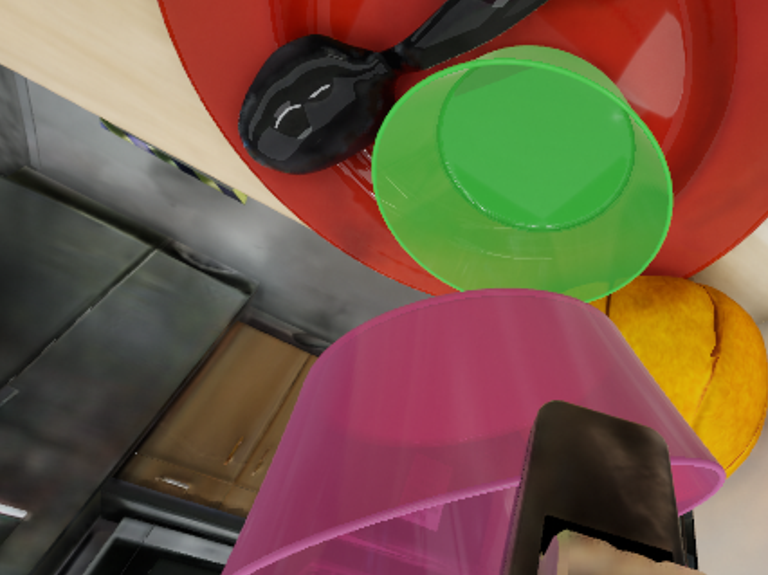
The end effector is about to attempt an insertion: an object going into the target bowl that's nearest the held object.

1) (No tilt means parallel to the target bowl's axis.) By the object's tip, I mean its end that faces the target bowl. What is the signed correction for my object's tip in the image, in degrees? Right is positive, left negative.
21°
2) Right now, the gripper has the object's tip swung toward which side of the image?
Left
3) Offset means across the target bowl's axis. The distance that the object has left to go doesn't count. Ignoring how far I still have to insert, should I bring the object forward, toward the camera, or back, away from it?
I should bring it forward.
